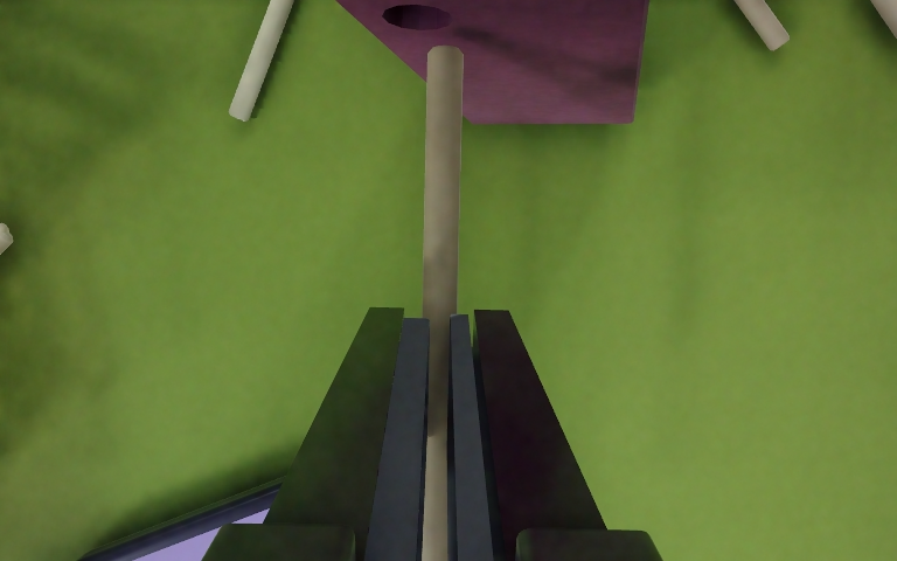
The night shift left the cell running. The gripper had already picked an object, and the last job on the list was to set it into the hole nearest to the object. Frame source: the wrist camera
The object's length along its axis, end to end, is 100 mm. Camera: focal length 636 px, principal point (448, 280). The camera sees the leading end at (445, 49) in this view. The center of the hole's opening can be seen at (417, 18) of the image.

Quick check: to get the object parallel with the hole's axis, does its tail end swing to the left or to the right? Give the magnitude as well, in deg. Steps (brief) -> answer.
Leading end at (445, 49)
50 mm back along its center line: (436, 471)
If it were straight, that would be at (426, 471)
The difference has a component of 9.2 px to the right
At about 8.28 px/mm, that's 9.2 / 8.28 = 1.1 mm
Its tail end leans asin(1.1 / 50) = 1° that way, so its leading end points to the left
Answer: Left, 1 deg

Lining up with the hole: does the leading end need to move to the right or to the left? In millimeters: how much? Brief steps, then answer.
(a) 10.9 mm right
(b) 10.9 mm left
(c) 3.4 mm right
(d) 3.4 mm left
Leading end at (445, 49), hole at (417, 18)
Gap along the axis ≈ 2.9 mm
Pushed straight in, it lands at (446, 24)
Its miss has a component of 29.3 px to the right
Scale that way ≈ 8.72 px/mm
Offset = 29.3 / 8.72 = 3.4 mm
Answer: d

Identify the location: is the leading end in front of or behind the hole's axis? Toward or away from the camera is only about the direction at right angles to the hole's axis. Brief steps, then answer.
Leading end at (445, 49), hole at (417, 18)
Gap along the axis ≈ 2.9 mm
Pushed straight in, it lands at (446, 24)
Its miss has a component of 4.5 px away from the viewer
Scale that way ≈ 3.06 px/mm
Offset = 4.5 / 3.06 = 1.5 mm
Answer: Behind

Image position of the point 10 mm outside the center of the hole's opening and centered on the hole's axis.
(414, 107)

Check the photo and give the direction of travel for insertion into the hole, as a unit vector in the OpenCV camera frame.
[0.05, -1.00, -0.05]

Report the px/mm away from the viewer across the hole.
3.1

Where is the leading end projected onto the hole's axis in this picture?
(416, 44)
